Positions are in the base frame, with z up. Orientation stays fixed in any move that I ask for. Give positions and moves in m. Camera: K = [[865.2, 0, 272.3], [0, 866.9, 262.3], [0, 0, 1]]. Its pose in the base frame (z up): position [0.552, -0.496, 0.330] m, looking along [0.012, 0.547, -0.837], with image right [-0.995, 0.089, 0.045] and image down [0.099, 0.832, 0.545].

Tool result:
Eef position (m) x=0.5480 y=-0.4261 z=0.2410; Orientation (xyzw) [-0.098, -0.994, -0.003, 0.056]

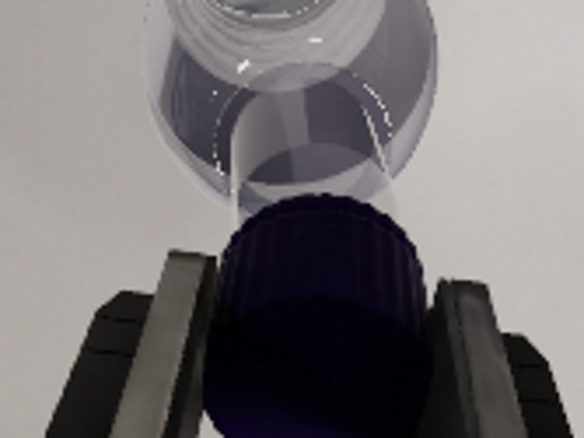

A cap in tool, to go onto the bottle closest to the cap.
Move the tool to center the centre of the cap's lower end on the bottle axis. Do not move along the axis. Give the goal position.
x=0.5477 y=-0.4321 z=0.2410

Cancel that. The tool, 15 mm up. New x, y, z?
x=0.5480 y=-0.4261 z=0.2560
